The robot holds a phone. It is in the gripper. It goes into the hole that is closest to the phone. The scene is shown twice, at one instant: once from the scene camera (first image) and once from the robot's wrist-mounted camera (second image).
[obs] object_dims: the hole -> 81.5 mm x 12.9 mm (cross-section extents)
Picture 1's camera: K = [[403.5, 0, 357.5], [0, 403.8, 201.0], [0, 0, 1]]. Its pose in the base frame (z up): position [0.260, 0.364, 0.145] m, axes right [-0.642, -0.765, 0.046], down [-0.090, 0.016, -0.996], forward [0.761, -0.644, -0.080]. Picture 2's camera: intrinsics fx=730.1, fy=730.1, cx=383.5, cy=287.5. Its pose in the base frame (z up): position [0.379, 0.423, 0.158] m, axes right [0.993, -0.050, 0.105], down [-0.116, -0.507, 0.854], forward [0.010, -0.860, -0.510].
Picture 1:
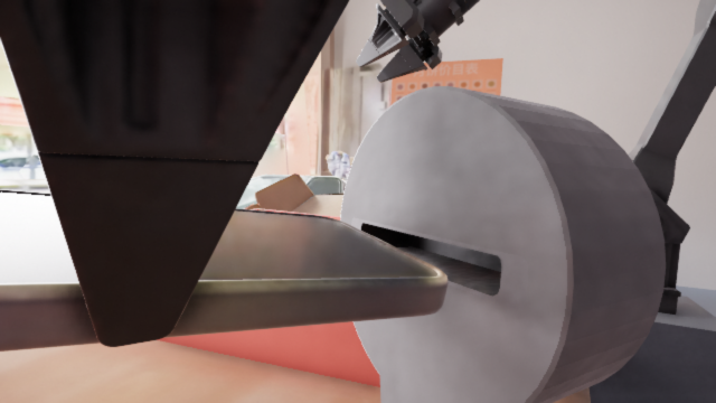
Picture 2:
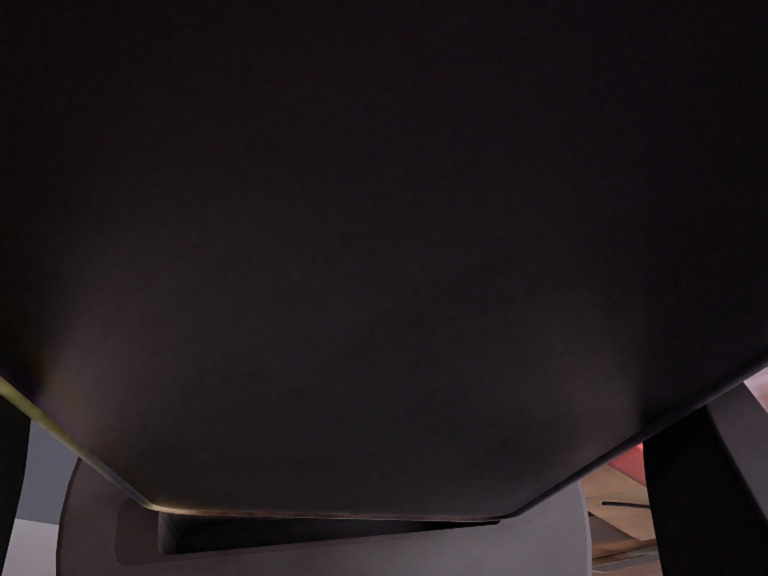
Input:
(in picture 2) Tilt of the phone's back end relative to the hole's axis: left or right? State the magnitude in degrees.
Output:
Left, 1°
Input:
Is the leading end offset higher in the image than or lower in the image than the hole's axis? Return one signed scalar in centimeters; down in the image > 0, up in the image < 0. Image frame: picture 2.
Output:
0.03
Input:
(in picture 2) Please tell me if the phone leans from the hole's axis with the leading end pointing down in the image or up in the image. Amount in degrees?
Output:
Up, 6°
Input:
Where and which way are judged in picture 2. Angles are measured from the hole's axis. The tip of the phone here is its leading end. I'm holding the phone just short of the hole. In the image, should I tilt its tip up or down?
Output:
Down
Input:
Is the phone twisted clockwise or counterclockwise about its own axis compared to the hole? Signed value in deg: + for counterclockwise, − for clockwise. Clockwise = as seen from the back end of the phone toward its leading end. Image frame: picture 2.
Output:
-7
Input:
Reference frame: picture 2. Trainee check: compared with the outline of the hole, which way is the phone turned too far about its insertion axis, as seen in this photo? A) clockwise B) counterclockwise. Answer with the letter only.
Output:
A
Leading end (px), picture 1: (383, 254)
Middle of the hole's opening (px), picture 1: (415, 252)
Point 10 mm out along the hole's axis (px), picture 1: (394, 254)
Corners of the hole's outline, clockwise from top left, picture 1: (361, 222), (502, 256), (499, 298), (360, 249)
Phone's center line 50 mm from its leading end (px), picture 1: (250, 251)
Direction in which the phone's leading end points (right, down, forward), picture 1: [0.83, 0.09, 0.55]
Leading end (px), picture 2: (335, 494)
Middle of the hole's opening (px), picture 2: (334, 511)
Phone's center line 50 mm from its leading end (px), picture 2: (343, 438)
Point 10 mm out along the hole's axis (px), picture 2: (336, 500)
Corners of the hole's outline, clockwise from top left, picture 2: (159, 499), (493, 471), (503, 523), (156, 556)
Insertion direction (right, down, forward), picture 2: [-0.11, 0.52, 0.85]
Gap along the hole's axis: 1.56 cm
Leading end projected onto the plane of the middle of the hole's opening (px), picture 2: (332, 512)
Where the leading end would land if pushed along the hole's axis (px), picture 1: (416, 251)
